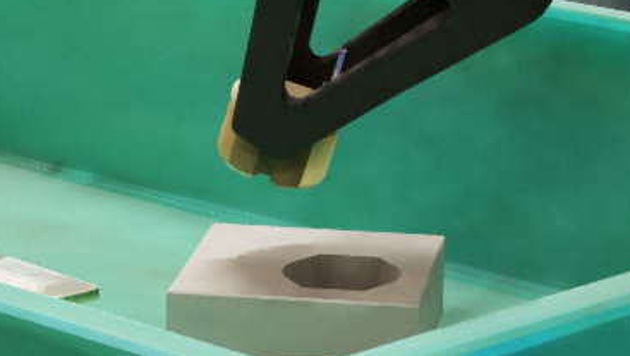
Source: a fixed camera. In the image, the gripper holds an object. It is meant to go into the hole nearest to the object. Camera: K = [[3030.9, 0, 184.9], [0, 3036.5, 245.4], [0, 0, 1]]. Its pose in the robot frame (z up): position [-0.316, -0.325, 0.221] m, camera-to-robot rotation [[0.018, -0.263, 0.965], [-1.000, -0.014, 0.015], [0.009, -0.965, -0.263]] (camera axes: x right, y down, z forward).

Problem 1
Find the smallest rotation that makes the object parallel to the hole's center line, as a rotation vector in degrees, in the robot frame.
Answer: [-16, 7, 0]

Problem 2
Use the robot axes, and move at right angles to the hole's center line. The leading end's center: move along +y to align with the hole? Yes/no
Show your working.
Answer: Move right ≈ 17.9 mm, along [-0.02, -1.00, 0.00]
Move farther from the camera ≈ -4.1 mm, along [1.00, -0.02, 0.00]
y: 17.9 × -1.0 + -4.1 × -0.02 = -17.8 mm
Answer: No

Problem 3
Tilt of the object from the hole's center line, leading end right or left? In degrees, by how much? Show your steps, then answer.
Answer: Leading end at (268,169)
20 mm back along its center line: (292,92)
If it were straight, that would be at (269,86)
The difference has a component of 23.0 px right
At about 4.26 px/mm, that's 23.0 / 4.26 = 5.4 mm
Its back end leans asin(5.4 / 20) = 16° that way, so its leading end points left
Answer: Left, 16 degrees

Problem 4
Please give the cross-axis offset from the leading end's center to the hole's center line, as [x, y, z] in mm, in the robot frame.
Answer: [-4.5, -17.8, 0.0]

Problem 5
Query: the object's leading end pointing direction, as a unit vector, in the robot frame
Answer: [0.12, 0.27, -0.96]

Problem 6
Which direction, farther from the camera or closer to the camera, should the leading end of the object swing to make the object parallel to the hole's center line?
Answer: Closer
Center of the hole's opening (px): (341,272)
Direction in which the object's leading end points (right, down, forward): [-0.27, 0.89, 0.37]
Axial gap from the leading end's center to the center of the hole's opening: 23.7 mm
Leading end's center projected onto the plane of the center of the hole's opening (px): (266,265)
